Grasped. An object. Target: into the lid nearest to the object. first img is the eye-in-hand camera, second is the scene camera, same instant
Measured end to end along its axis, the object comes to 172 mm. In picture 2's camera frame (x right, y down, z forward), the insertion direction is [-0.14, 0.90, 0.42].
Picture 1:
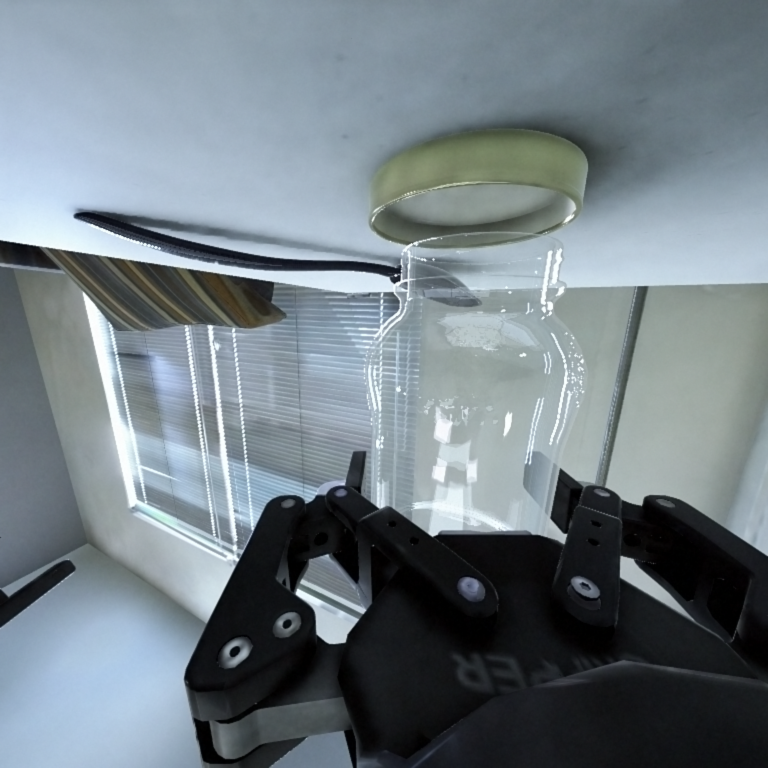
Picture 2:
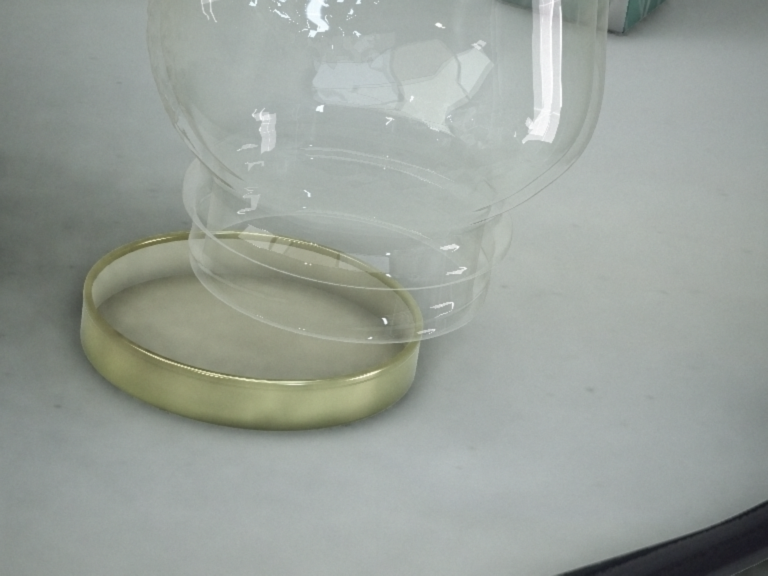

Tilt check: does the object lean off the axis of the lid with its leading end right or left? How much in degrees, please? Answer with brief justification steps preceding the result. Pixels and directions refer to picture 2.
Leading end at [337, 275]
50 mm back along its center line: [375, 36]
If it were straight, that would be at [371, 35]
The difference has a component of 3.8 px right
At about 5.35 px/mm, that's 3.8 / 5.35 = 0.7 mm
Its rear end leans asin(0.7 / 50) = 1° that way, so its leading end points left
=> Left, 1°

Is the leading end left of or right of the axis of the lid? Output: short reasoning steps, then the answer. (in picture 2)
Leading end at [337, 275], lid at [254, 301]
Gap along the axis ≈ 4.6 mm
Pushed straight in, it lands at [334, 296]
Its miss has a component of 78.0 px right
Scale that way ≈ 5.15 px/mm
Offset = 78.0 / 5.15 = 15.1 mm
=> Right

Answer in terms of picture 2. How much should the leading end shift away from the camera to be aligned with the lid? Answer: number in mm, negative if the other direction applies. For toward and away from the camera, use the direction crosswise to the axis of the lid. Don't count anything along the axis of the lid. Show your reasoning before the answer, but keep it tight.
Picture 2: leading end at [337, 275], lid at [254, 301]
Picture 1: leading end at [476, 251], lid at [465, 226]
Let g be the gap along the axis, d the offset away from picture 2's camera, and s the offset to the right in picture 2
s ≈ 15.2 mm
In picture 2 it looks 7.1 mm out along the axis: 0.9 g + 0.43 d - 0.01 s = 7.1
In picture 1 it looks 5.1 mm across the axis (right is positive): 0.99 d - 0.13 s = 5.1
Solving: g = 4.6 mm, d = 7.1 mm
=> -7.1
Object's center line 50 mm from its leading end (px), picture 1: [465, 375]
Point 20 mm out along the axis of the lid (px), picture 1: [460, 288]
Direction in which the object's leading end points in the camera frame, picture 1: [0.02, -0.97, -0.25]
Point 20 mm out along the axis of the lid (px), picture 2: [266, 207]
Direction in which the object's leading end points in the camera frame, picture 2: [-0.15, 0.89, 0.43]
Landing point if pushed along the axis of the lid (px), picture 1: [478, 238]

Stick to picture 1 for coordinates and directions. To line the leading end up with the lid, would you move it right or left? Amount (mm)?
Left, 4.8 mm
